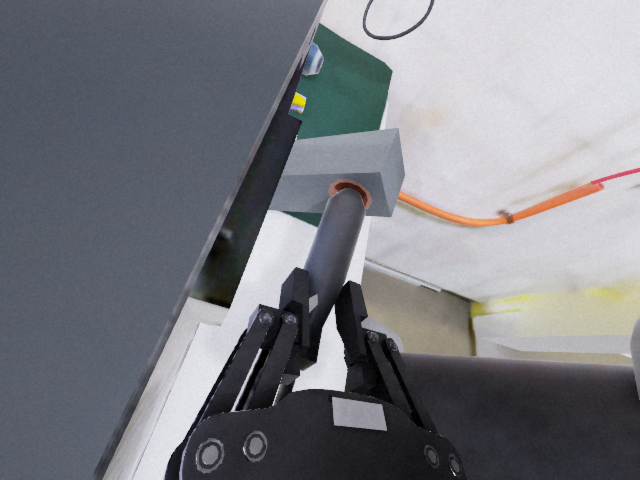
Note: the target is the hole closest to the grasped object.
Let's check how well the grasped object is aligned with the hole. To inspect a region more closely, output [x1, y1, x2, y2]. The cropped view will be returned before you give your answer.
[230, 100, 420, 290]
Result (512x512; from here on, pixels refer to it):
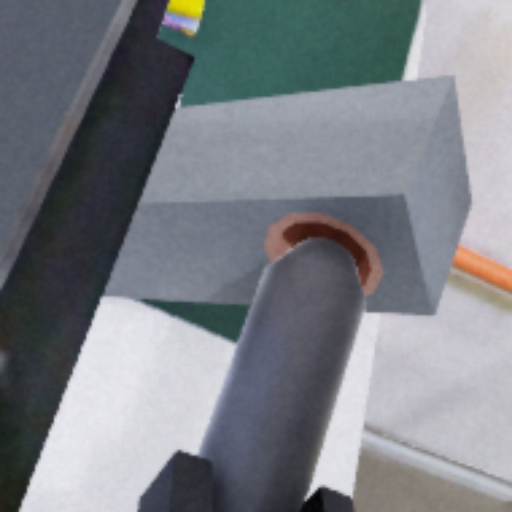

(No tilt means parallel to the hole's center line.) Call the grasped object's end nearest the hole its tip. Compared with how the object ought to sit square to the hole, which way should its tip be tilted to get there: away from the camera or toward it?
Away from the camera

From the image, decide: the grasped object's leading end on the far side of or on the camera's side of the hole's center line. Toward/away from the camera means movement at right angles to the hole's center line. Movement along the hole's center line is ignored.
Camera's side

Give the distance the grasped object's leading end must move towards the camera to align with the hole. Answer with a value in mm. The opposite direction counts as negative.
-9

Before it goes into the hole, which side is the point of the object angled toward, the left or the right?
It's angled toward the left.
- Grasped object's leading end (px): (324, 258)
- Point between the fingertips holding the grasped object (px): (247, 496)
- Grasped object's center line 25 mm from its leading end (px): (293, 350)
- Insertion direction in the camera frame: [0.38, -0.79, 0.48]
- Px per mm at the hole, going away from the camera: 2.7
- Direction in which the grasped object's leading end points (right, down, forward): [0.31, -0.85, 0.42]
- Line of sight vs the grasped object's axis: 54°
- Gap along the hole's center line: 7 mm
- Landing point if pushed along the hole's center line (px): (334, 237)
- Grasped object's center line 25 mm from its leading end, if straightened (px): (285, 343)
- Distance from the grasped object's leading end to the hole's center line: 9 mm
